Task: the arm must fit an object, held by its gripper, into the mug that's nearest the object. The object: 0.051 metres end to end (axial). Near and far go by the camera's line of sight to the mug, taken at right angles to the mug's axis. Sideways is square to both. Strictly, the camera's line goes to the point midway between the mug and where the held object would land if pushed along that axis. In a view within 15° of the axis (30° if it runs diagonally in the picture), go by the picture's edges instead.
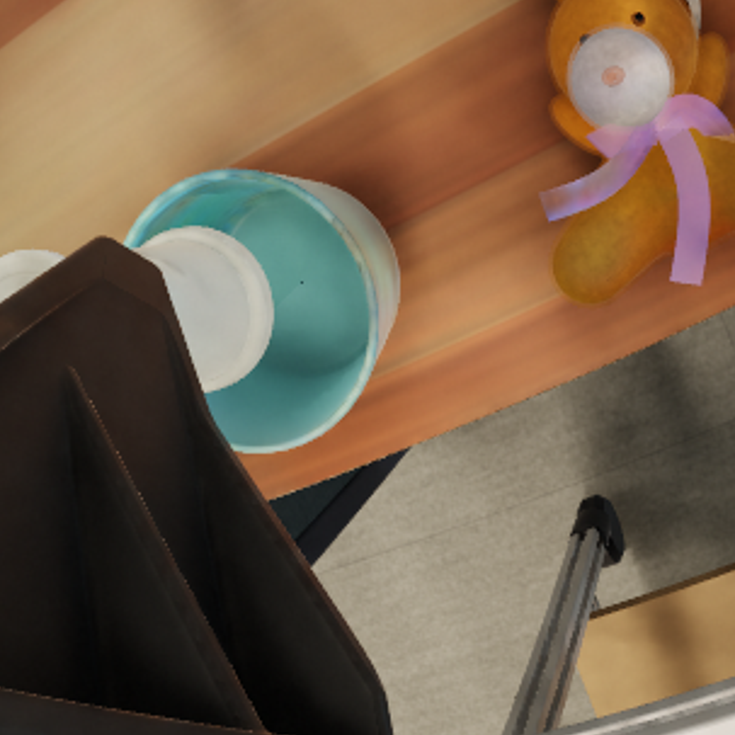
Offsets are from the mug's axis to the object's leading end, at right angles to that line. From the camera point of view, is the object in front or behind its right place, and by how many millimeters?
In front, 5.6 mm
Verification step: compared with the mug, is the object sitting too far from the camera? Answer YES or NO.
NO
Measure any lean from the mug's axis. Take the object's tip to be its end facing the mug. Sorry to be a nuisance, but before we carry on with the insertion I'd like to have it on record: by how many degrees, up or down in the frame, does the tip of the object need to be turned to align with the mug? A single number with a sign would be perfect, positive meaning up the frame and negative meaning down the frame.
+3.9°
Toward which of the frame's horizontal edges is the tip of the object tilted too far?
Toward the bottom edge
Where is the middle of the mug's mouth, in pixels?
(237, 315)
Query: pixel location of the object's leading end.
(200, 307)
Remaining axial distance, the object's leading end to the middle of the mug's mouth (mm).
22.8 mm
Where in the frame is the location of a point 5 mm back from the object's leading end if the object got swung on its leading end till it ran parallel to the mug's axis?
(187, 313)
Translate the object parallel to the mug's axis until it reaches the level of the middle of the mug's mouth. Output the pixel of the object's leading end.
(250, 284)
